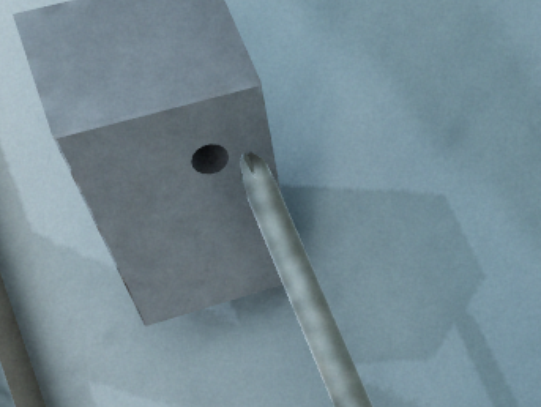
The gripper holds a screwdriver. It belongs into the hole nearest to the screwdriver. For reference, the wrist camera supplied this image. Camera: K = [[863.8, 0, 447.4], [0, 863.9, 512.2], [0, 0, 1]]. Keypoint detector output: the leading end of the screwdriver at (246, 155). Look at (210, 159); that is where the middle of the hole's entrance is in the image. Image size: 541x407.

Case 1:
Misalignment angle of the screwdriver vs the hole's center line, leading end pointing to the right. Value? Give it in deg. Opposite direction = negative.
0

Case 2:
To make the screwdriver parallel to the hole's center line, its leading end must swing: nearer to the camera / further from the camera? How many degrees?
1° further

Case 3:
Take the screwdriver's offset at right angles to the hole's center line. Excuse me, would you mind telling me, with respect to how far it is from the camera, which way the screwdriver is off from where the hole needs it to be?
Too near the camera

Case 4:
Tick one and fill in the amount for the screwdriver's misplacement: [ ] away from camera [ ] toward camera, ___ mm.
Toward camera, 3.7 mm

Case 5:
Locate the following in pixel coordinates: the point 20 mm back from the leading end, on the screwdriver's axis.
(287, 251)

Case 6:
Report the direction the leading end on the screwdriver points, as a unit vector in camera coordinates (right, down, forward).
[-0.39, -0.87, 0.31]

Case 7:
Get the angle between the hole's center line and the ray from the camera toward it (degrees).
45

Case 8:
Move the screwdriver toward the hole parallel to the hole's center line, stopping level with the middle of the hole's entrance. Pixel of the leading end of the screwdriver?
(236, 131)

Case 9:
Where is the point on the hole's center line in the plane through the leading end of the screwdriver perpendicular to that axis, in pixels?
(219, 183)
